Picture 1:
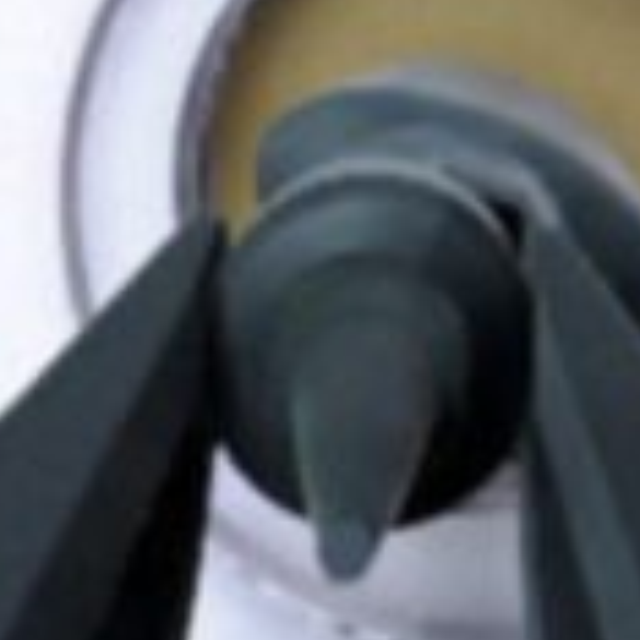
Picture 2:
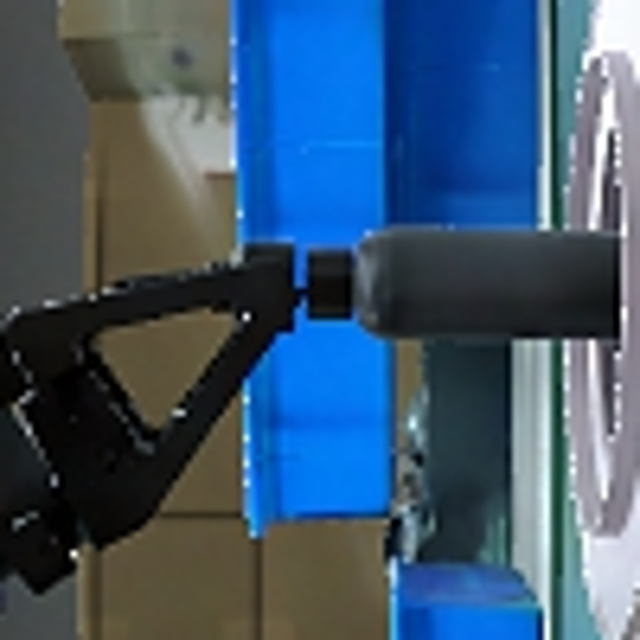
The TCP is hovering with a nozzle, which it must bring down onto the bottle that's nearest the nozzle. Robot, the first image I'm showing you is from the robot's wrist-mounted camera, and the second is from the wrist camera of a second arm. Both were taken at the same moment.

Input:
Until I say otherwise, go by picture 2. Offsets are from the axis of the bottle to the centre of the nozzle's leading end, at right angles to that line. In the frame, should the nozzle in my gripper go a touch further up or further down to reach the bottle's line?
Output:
up

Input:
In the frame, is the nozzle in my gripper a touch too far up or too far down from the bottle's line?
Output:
down

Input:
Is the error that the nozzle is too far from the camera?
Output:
Yes

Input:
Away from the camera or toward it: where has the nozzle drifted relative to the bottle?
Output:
Away from it

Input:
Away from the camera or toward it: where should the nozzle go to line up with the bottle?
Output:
Toward it

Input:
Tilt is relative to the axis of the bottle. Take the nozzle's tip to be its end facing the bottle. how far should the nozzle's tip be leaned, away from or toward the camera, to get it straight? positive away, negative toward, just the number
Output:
-6°

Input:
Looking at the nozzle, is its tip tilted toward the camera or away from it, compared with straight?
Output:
away

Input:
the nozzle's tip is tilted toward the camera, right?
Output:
no

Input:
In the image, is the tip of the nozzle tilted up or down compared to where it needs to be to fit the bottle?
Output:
down

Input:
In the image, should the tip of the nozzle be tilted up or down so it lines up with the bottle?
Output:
up

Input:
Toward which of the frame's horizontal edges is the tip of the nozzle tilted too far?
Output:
Toward the bottom edge
